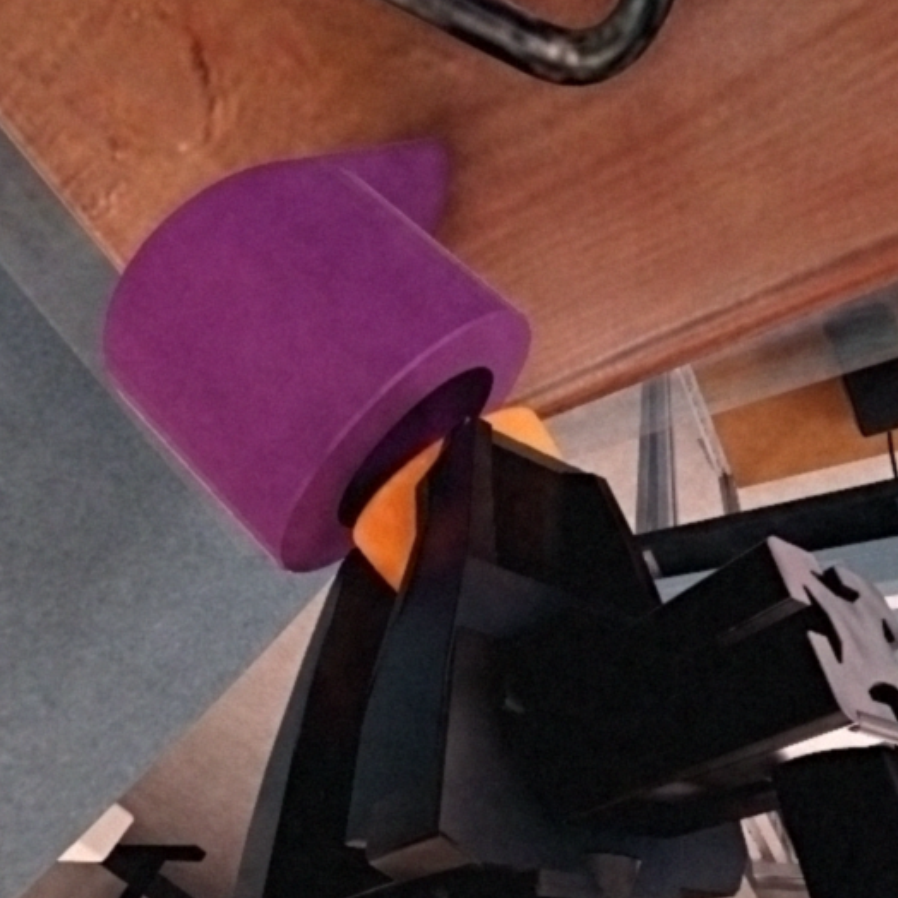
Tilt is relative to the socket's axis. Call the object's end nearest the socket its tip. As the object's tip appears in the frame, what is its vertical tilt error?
Tip tilted up
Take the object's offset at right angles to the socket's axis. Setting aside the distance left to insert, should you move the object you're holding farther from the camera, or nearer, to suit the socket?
Farther
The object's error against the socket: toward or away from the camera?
Toward
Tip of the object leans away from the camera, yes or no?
Yes
